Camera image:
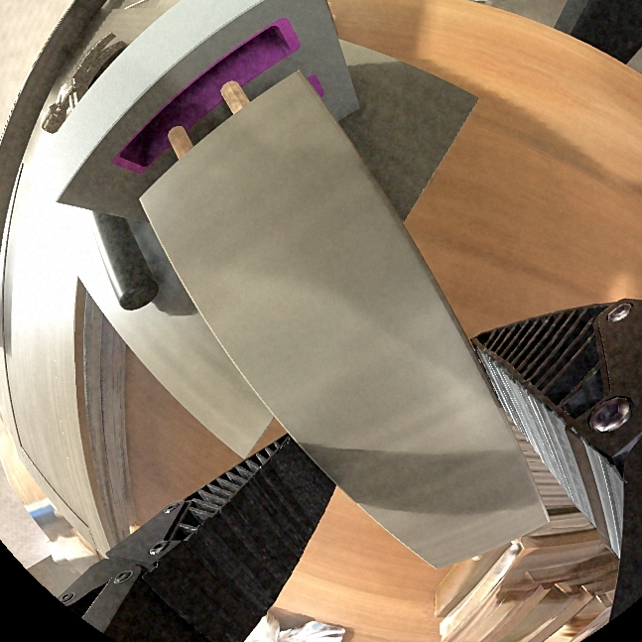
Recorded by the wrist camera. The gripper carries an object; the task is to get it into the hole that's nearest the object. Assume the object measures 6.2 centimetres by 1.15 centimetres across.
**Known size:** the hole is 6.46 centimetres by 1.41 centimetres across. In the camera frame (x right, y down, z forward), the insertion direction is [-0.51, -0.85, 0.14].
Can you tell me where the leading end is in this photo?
(200, 108)

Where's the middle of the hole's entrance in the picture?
(199, 98)

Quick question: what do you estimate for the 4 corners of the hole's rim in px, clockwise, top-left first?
(117, 156), (276, 23), (292, 51), (146, 167)

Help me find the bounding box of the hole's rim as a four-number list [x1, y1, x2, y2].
[117, 23, 292, 167]

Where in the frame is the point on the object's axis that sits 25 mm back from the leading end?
(235, 170)

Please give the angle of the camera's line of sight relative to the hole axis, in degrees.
42.0°

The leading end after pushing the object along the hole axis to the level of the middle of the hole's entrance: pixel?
(197, 100)

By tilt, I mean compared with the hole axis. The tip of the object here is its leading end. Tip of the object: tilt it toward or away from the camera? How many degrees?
Away, 12.0°

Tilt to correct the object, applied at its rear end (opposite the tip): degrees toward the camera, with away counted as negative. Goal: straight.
12.0°

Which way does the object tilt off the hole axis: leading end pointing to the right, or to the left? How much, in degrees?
left, 3.5°

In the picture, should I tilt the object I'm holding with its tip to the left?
No
